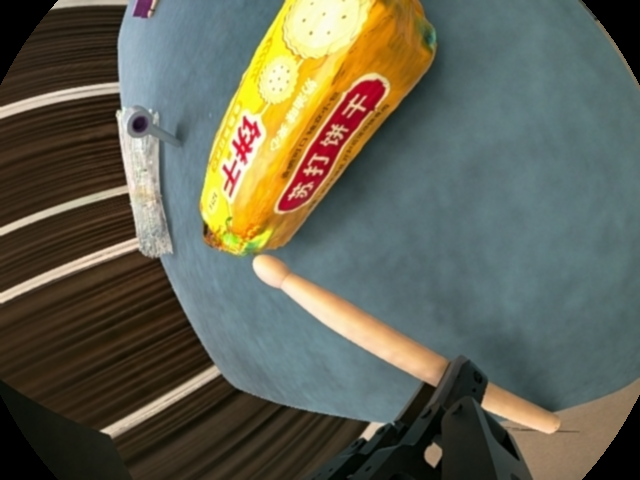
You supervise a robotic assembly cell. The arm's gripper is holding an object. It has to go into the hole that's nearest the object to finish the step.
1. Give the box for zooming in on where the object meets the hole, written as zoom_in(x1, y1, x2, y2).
zoom_in(30, 80, 340, 390)
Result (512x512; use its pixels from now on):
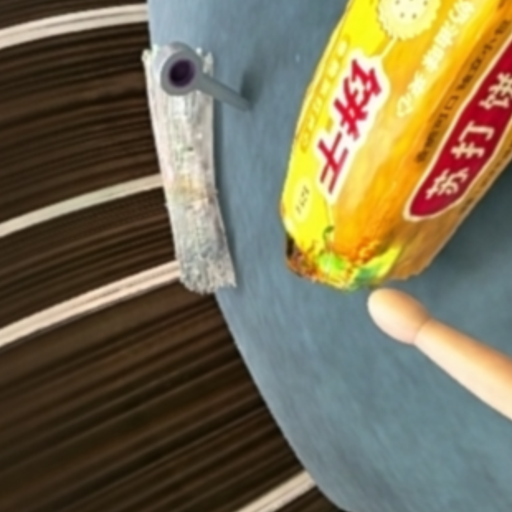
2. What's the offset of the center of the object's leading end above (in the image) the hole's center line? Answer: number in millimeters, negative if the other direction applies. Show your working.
Leading end at [371, 295], hole at [181, 73]
Gap along the axis ≈ 236.4 mm
Pushed straight in, it lands at [181, 81]
Its miss has a component of 6.4 px down in the image
Scale that way ≈ 1.24 px/mm
Offset = 6.4 / 1.24 = 5.2 mm
Final answer: -5.2
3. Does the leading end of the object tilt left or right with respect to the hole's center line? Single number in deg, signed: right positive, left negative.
-11
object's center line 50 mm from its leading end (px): [510, 387]
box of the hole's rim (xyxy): [169, 61, 193, 86]
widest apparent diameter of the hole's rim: 27 px
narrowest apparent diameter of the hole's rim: 22 px
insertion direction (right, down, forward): [-0.73, -0.58, 0.36]
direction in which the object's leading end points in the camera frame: [-0.84, -0.51, 0.18]
